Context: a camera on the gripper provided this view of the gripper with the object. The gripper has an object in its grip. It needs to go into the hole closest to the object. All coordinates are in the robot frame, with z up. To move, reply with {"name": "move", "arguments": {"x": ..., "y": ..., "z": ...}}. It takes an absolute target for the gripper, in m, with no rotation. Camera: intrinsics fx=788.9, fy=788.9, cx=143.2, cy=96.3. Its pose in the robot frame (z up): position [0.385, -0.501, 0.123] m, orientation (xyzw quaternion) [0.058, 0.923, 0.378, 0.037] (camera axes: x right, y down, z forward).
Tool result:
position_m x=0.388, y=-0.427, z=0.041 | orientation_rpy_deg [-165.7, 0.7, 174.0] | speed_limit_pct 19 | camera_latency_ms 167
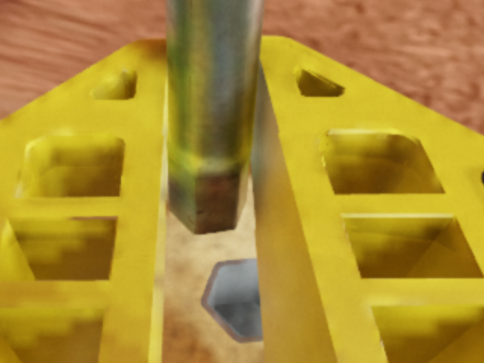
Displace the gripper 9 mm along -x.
{"name": "move", "arguments": {"x": 0.379, "y": -0.427, "z": 0.041}}
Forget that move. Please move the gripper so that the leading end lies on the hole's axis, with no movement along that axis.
{"name": "move", "arguments": {"x": 0.378, "y": -0.425, "z": 0.041}}
